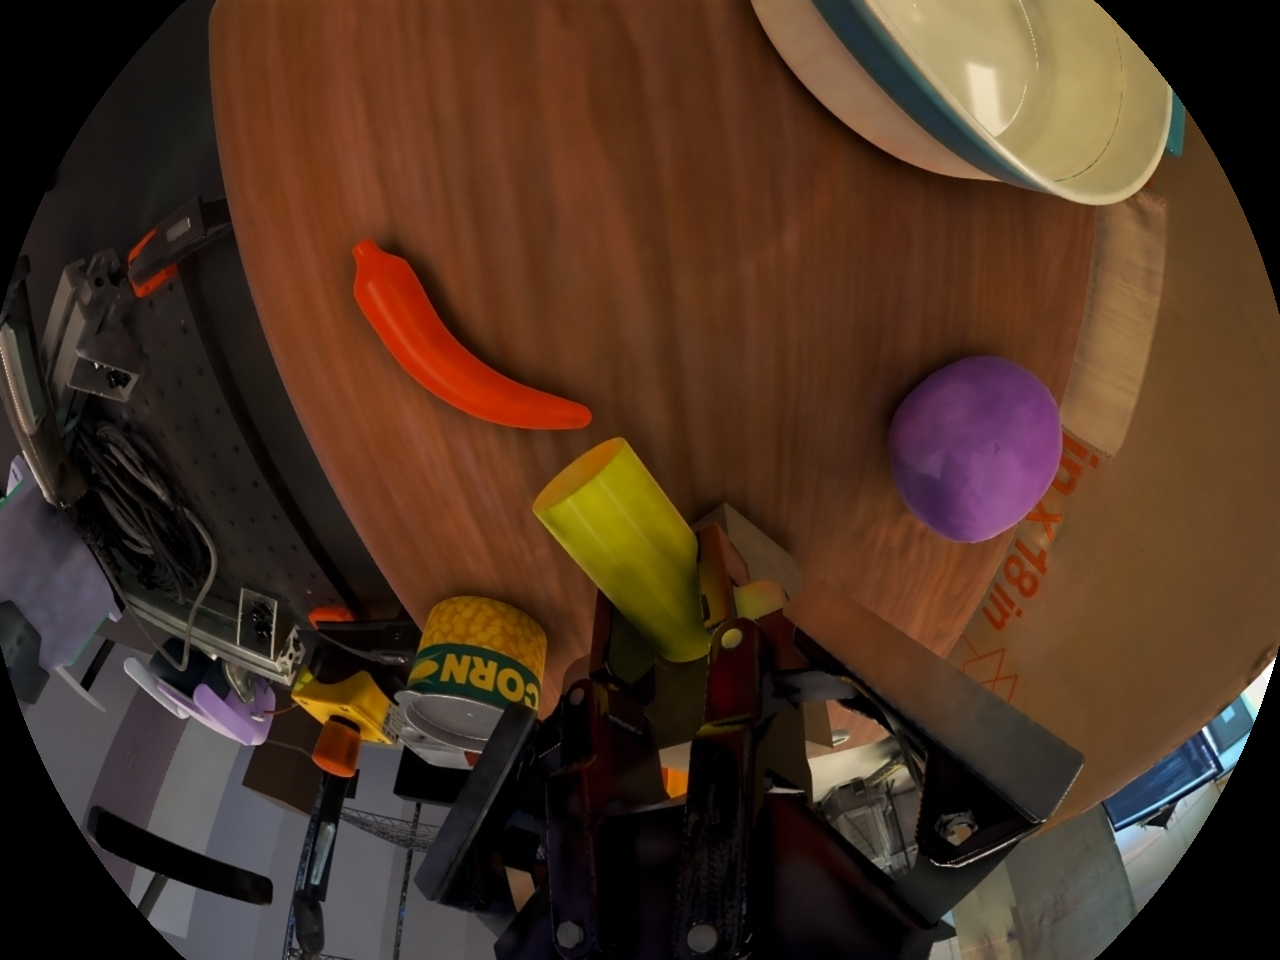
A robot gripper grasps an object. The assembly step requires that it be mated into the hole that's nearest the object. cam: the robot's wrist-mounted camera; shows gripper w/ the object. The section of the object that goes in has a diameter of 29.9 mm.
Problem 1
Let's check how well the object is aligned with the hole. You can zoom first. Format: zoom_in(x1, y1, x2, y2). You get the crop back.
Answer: zoom_in(430, 310, 860, 740)
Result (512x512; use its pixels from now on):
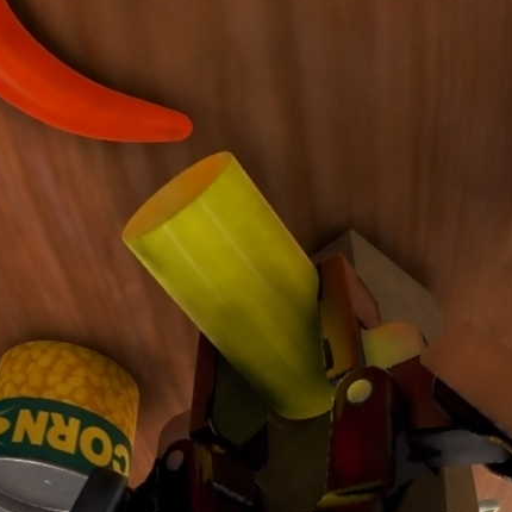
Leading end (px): (319, 373)
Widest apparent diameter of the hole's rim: 110 px
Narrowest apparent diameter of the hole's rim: 69 px
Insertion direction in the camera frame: [0.73, 0.54, 0.41]
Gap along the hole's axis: 5.4 mm
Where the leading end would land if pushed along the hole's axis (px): (333, 380)

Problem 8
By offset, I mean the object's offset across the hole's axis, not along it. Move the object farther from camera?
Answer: Yes

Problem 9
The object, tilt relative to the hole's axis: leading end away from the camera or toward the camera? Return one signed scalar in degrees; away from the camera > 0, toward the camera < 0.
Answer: -1

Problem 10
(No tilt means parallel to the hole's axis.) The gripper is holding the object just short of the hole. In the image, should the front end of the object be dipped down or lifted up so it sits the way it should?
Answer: up
